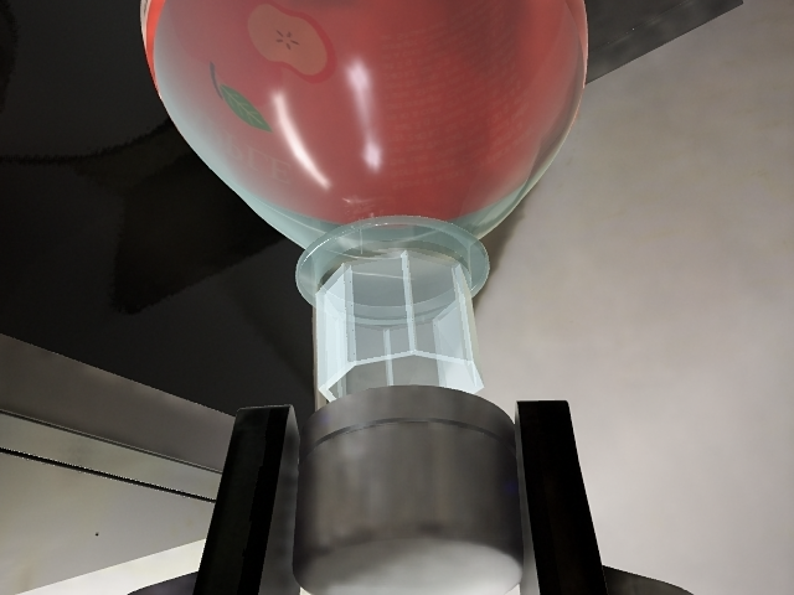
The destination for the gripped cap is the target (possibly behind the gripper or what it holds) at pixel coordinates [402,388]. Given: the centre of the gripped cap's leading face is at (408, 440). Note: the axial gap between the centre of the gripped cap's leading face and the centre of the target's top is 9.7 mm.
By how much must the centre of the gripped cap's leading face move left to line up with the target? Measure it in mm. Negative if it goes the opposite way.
0

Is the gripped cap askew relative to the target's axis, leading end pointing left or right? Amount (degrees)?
3° right

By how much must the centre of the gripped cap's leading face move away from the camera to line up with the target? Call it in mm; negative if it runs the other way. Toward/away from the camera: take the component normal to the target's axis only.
+3

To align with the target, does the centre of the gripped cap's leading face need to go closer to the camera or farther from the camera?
Farther

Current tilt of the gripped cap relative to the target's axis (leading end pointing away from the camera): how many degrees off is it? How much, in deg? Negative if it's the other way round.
+9
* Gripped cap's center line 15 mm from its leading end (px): (410, 542)
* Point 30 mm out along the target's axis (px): (418, 592)
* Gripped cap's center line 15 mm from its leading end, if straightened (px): (417, 546)
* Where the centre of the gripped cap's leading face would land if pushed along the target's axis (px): (403, 379)
